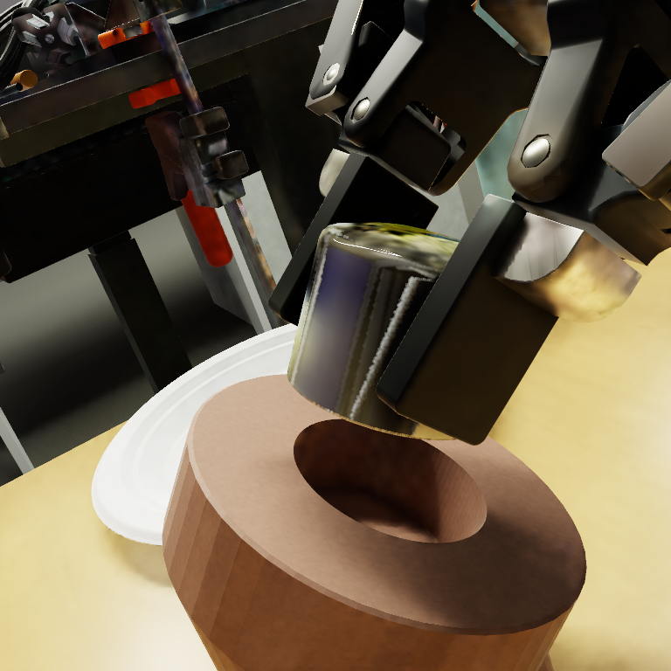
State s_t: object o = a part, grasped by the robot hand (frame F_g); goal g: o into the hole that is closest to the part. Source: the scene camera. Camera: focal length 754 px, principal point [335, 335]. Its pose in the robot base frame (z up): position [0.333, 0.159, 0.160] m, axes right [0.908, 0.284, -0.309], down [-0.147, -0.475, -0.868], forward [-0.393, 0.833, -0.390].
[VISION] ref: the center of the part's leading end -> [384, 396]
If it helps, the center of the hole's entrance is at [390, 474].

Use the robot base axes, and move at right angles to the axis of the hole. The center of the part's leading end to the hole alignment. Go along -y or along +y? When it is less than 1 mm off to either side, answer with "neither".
+y
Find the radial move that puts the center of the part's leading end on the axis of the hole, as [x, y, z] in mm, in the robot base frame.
[4.7, 9.7, -5.6]
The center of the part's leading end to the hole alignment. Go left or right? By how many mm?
Right, 7.0 mm
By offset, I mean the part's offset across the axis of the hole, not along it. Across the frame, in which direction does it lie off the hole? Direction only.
left
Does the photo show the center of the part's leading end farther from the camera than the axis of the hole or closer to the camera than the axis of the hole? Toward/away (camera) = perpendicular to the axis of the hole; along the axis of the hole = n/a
Closer
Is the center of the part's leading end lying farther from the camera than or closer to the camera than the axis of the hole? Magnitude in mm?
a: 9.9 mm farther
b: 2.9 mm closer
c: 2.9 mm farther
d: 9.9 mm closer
d
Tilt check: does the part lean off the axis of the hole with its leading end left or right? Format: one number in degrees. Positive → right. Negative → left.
6
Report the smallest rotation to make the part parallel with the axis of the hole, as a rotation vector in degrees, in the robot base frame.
[4, 6, -4]
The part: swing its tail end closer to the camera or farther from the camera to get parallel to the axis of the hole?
Closer
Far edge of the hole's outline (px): [405, 432]
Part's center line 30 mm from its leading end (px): [423, 247]
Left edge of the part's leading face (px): [289, 369]
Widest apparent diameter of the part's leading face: 202 px
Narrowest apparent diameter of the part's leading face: 63 px
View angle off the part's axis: 72 degrees
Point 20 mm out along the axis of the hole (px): [422, 395]
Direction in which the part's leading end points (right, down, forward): [-0.23, 0.94, 0.25]
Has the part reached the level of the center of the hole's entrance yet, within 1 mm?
No
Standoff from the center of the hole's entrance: 20.8 mm
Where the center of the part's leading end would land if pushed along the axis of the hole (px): [351, 484]
